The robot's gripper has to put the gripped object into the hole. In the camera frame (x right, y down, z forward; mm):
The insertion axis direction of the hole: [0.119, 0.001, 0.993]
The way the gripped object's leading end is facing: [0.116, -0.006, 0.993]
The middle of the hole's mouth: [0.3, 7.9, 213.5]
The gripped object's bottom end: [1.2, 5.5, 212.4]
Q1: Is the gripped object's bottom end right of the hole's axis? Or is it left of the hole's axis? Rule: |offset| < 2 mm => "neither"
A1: neither
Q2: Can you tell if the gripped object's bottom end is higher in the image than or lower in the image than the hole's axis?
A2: higher
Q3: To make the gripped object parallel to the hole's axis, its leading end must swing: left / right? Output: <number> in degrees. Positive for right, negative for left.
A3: 0
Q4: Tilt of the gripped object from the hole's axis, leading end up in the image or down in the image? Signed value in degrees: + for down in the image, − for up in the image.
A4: 0
